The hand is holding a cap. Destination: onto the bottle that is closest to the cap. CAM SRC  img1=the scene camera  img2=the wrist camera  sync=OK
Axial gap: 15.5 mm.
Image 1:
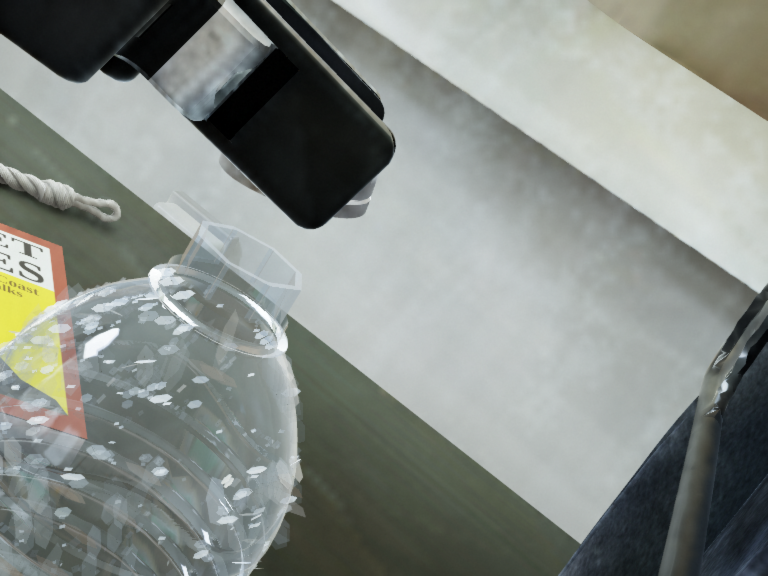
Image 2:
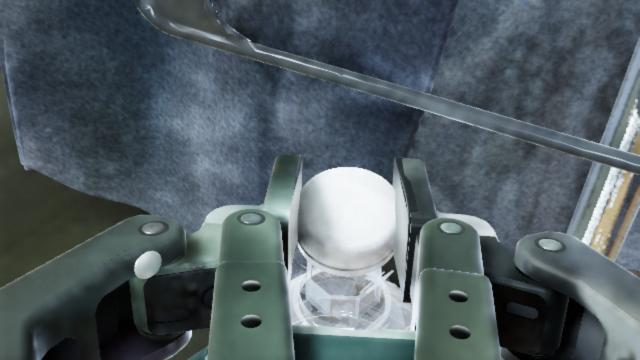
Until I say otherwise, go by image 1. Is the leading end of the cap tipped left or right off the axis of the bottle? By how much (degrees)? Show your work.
Leading end at [292, 185]
10 mm back along its center line: [310, 135]
If it were straight, that would be at [320, 139]
The difference has a component of 10.2 px left
At about 5.57 px/mm, that's 10.2 / 5.57 = 1.8 mm
Its upper end leans asin(1.8 / 10) = 10° that way, so its leading end points right
So: right, 10 deg

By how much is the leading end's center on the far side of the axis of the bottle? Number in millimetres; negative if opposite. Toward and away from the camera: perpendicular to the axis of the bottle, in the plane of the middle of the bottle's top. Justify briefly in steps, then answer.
Image 1: leading end at [292, 185], bottle at [251, 255]
Image 2: leading end at [347, 231], bottle at [343, 269]
Let g be the gap along the axis, d the offset away from image 1's camera, and s the offset to the right in image 1
s ≈ -0.1 mm
In image 1 it looks 14.7 mm out along the axis: 0.95 g + 0.31 d = 14.7
In image 2 it looks 0.2 mm across the axis (right is positive): -1.0 d + 0.09 s = 0.2
Solving: g = 15.5 mm, d = -0.2 mm
So: -0.2

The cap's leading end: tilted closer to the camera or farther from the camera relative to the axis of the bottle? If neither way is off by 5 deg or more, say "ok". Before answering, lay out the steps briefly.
If it were straight, the cap would be seen about 76° from end-on
It's seen about 75° from end-on
Its upper end leans 76 - 75 = 1° closer to the camera, so its leading end points farther from the camera
So: ok

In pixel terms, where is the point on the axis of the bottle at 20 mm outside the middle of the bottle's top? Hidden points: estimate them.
[305, 165]

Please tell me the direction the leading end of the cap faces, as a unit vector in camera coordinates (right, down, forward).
[-0.35, 0.89, 0.30]

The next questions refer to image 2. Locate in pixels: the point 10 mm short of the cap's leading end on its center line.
[348, 209]

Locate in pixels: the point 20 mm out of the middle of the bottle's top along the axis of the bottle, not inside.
[347, 219]

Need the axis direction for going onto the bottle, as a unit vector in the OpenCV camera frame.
[-0.02, 0.77, 0.64]

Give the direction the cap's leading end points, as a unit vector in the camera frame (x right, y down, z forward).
[0.00, 0.63, 0.77]

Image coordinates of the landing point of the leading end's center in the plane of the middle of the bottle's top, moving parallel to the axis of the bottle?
[344, 270]

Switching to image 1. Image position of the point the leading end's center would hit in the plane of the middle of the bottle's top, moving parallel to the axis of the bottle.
[251, 255]

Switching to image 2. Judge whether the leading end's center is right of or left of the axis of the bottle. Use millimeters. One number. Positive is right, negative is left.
0.2
